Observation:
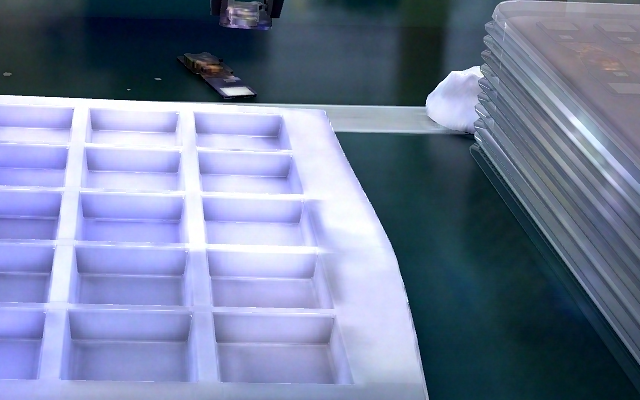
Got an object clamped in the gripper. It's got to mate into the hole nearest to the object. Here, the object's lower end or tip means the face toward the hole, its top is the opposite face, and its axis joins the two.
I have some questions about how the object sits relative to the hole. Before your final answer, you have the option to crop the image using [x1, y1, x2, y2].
[190, 0, 410, 220]
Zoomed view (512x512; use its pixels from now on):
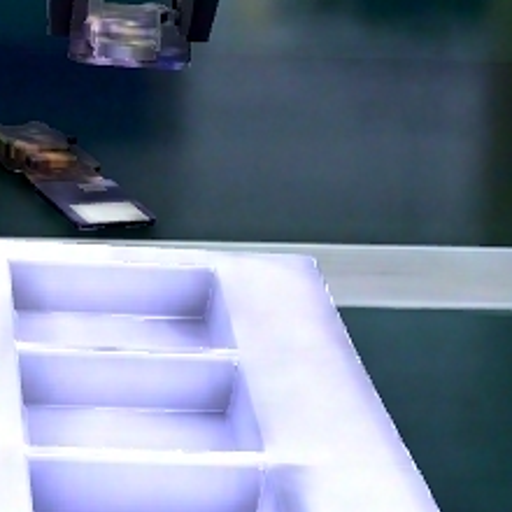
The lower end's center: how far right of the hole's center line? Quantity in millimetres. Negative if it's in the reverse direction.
-1
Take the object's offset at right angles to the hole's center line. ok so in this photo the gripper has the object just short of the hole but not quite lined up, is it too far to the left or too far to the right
too far to the left
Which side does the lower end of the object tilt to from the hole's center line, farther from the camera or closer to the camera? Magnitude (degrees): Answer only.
farther, 1°
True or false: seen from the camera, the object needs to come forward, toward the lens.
True
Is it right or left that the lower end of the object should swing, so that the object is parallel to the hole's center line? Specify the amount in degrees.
right, 1°
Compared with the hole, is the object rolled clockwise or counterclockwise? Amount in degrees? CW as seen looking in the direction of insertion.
clockwise, 4°
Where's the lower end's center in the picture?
(129, 40)
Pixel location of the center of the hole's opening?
(118, 301)
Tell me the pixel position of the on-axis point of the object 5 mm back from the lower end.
(130, 18)
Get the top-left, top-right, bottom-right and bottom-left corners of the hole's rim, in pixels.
(6, 257), (215, 265), (237, 348), (14, 340)
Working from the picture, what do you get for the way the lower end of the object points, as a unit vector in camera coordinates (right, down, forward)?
[-0.09, 0.92, 0.39]
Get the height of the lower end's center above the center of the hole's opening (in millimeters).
56 mm
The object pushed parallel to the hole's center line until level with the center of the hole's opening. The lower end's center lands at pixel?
(115, 283)
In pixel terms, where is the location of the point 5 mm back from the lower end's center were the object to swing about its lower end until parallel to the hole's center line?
(130, 17)
